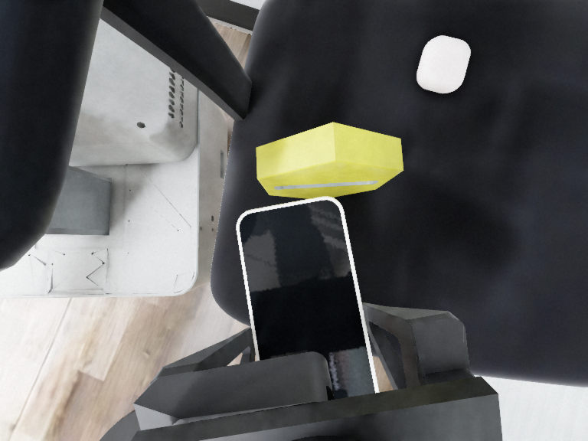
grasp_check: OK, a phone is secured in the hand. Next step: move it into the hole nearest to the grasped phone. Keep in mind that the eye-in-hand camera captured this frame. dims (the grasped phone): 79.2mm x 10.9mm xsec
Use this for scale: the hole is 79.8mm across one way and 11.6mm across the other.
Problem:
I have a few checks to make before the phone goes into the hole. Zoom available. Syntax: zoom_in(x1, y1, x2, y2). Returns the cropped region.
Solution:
zoom_in(140, 70, 500, 430)
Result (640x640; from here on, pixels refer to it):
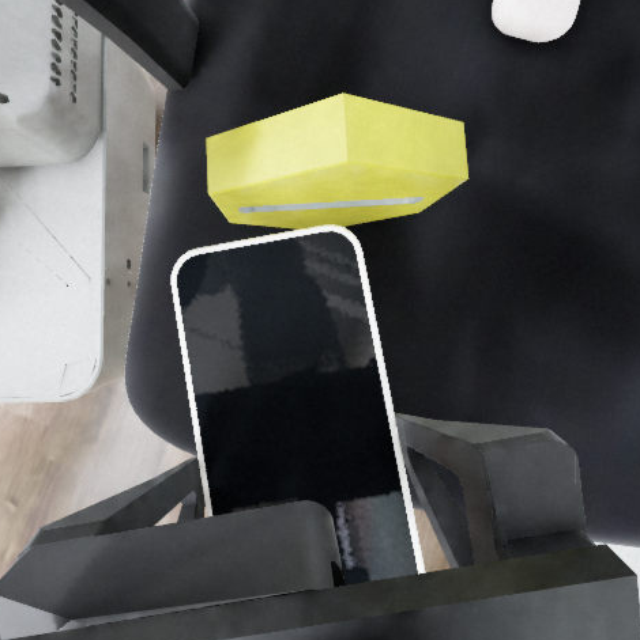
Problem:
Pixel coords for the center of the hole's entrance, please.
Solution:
(329, 205)
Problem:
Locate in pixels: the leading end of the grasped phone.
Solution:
(260, 237)
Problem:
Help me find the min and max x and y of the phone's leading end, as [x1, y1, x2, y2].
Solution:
[183, 222, 337, 251]
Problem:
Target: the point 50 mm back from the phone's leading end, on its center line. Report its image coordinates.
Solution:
(281, 357)
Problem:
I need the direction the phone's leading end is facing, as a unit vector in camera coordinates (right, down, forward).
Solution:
[-0.17, -0.98, 0.08]
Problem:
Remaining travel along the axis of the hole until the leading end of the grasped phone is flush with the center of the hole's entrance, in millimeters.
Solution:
18 mm
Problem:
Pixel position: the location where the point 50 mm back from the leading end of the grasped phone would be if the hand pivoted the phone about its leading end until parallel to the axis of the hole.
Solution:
(266, 359)
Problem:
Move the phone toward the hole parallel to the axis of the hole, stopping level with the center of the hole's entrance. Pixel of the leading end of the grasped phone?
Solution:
(258, 194)
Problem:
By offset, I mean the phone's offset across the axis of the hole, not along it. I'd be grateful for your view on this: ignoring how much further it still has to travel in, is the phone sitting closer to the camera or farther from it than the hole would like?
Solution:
closer
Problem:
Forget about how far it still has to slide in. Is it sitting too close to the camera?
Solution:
Yes
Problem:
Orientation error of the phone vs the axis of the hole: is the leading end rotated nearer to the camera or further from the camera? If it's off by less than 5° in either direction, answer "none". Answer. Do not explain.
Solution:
none
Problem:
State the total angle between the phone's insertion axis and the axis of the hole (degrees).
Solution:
7°
